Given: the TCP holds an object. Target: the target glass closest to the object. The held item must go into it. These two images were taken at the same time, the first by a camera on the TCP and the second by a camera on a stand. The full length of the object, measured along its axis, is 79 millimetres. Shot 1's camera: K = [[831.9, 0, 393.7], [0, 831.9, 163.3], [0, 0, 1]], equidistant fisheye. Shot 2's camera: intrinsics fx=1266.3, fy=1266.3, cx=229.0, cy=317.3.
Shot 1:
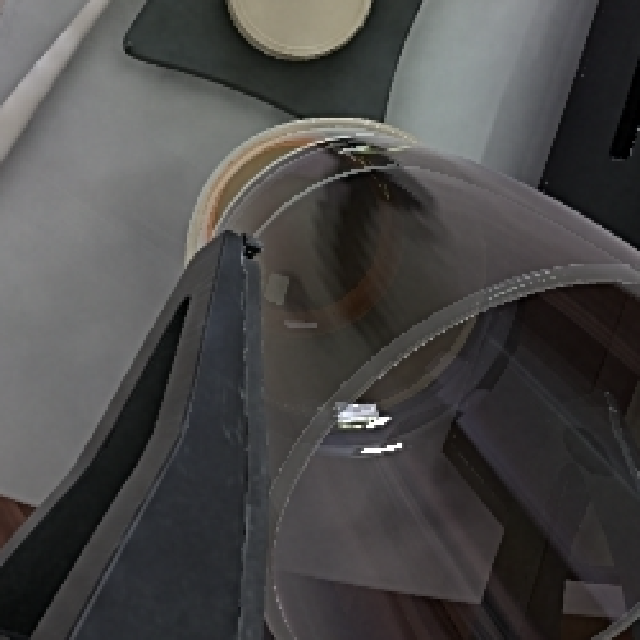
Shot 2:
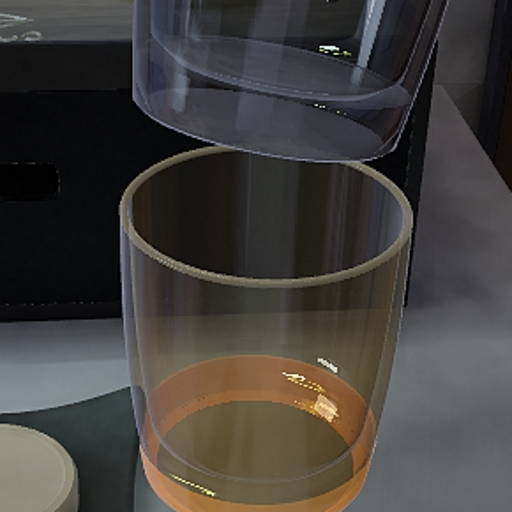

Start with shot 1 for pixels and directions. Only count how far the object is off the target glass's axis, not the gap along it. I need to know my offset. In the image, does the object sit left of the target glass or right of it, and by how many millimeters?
Left of it, 1.9 mm

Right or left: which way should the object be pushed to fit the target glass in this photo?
It should be pushed to the right.

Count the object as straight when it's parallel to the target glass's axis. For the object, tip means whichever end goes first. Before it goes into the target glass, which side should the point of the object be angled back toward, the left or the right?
It should be angled back toward the right.

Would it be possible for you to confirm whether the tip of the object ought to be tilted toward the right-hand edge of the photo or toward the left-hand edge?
It ought to be tilted toward the right-hand edge.

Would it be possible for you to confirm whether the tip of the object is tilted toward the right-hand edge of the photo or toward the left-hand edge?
It is tilted toward the left-hand edge.

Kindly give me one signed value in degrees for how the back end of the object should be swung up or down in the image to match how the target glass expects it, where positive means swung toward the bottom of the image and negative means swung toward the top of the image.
-13°

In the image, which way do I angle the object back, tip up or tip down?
Tip down

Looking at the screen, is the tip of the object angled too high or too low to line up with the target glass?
Too high

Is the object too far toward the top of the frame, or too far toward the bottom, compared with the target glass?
Too far toward the top

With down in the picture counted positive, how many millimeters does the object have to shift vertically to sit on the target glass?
2.7 mm
